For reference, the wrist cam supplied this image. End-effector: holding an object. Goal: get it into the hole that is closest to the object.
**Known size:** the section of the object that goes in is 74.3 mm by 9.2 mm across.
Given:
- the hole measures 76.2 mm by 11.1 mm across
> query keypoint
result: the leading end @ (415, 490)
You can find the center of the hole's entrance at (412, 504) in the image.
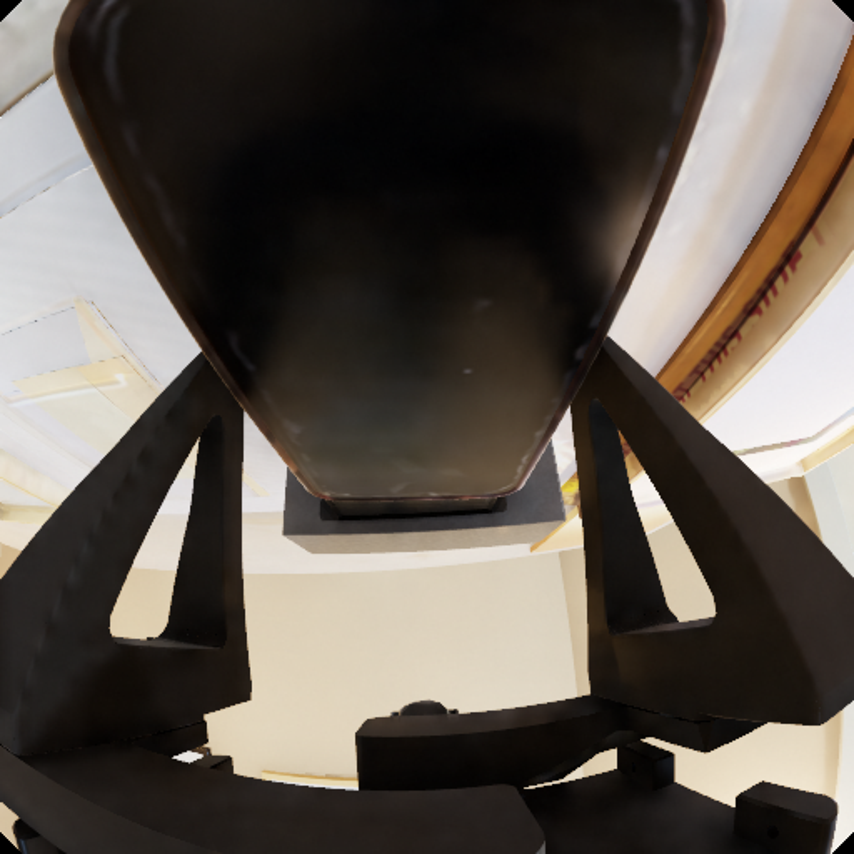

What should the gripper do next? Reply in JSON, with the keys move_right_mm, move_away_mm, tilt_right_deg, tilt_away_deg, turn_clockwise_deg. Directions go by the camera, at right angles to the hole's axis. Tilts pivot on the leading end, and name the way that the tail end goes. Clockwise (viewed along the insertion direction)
{"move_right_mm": -1.9, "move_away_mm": 0.0, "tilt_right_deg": 0, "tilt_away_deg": -1, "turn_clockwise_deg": -2}
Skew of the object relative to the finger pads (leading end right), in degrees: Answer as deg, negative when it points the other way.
0
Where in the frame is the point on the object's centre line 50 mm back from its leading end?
(408, 424)
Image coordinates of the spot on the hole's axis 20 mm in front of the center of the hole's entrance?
(410, 489)
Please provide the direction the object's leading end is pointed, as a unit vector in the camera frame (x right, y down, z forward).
[0.01, 0.47, 0.88]
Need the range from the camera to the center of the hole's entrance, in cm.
16.4 cm
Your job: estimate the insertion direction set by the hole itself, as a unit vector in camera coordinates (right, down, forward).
[0.01, 0.46, 0.89]
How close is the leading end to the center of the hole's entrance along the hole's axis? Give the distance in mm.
18 mm
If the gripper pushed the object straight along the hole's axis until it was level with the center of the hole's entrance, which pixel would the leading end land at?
(417, 504)
